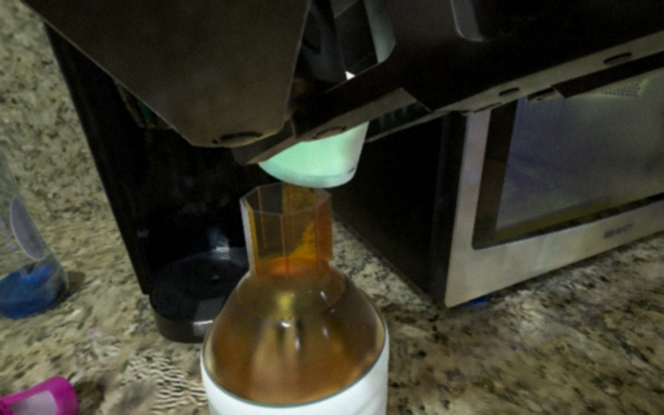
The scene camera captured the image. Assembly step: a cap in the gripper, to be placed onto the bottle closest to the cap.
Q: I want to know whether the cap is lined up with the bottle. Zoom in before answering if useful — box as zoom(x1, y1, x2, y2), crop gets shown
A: zoom(180, 40, 390, 250)
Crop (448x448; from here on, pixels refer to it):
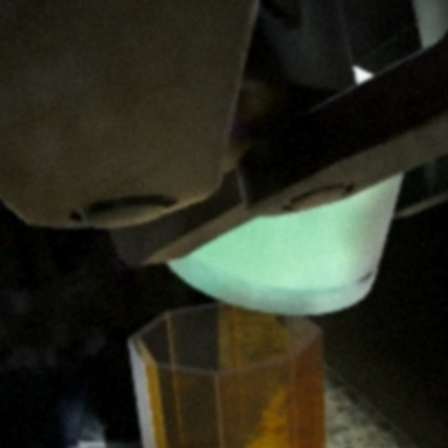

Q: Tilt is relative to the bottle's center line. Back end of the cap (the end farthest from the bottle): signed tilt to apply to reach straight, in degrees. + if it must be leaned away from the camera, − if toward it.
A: 12.4°

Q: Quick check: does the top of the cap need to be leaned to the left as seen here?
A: Yes.

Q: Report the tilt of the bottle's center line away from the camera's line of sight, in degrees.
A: 67.5

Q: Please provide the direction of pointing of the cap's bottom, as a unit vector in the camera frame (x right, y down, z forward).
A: [-0.22, 0.79, 0.56]

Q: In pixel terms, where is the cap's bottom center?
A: (269, 253)

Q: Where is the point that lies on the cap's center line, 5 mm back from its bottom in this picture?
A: (276, 222)

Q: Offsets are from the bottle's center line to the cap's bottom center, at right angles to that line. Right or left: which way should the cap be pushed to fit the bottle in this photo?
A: It should be pushed to the left.

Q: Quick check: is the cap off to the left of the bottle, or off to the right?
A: It's off to the right.

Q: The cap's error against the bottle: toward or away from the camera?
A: Away

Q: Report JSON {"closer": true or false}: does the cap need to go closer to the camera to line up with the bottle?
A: {"closer": true}

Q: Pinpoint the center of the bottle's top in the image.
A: (225, 333)
